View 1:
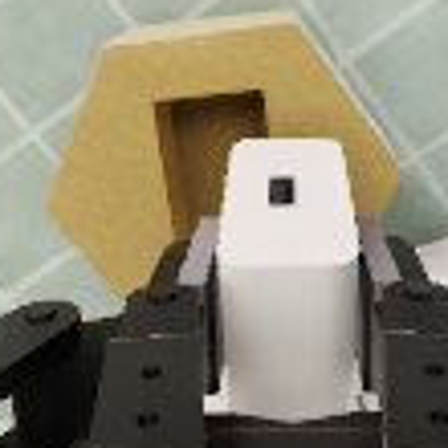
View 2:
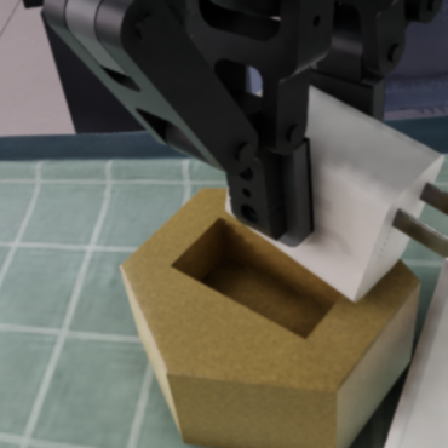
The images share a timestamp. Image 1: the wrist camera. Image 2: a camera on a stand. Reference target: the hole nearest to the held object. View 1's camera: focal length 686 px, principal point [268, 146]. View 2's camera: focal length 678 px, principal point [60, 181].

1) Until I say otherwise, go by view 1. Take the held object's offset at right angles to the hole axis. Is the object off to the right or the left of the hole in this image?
The right
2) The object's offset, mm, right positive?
18.2 mm
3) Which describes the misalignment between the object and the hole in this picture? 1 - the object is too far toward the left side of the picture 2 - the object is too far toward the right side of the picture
2
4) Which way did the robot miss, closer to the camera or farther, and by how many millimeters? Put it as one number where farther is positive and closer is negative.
+4.2 mm
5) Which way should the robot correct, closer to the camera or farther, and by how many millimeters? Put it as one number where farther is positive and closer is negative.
-4.2 mm
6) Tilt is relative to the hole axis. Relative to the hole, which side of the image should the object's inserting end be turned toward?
Right
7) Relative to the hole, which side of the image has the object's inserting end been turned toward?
Left
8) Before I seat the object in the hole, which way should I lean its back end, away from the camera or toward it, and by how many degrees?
Toward the camera, by 11 degrees.
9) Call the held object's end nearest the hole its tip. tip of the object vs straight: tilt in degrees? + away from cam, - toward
-11°
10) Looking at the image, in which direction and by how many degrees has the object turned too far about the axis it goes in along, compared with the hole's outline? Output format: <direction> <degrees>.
clockwise 5
